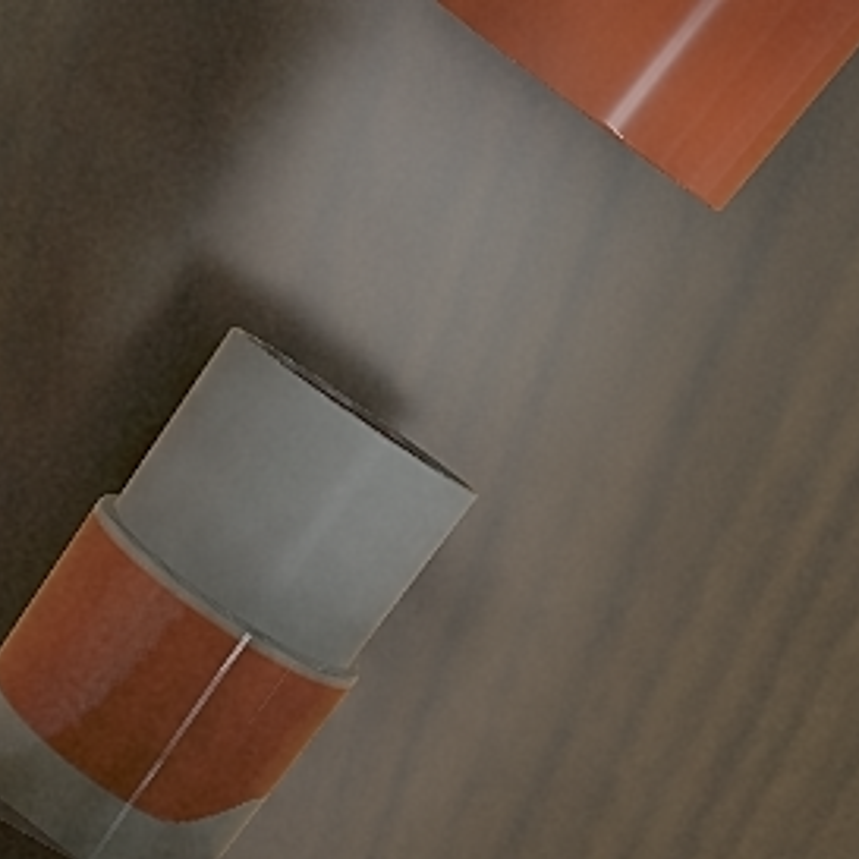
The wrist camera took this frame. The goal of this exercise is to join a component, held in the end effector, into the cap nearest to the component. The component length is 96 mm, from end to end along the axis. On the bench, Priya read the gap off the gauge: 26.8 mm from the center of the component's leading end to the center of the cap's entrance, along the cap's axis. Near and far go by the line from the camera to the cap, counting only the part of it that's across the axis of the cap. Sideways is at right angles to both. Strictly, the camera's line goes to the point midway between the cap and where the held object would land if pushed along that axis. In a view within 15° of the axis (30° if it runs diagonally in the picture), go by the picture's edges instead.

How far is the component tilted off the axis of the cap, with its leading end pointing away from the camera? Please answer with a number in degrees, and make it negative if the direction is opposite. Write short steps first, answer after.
Leading end at (355, 409)
30 mm back along its center line: (149, 698)
If it were straight, that would be at (148, 673)
The difference has a component of 24.5 px toward the camera
At about 4.62 px/mm, that's 24.5 / 4.62 = 5.3 mm
Its rear end leans asin(5.3 / 30) = 10° that way, so its leading end points away from the camera
=> 10
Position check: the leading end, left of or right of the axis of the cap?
Right
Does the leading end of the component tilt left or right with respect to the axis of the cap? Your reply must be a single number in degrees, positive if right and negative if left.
-3
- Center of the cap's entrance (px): (571, 101)
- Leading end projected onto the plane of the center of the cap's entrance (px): (587, 114)
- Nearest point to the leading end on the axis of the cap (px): (344, 393)
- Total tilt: 11 deg
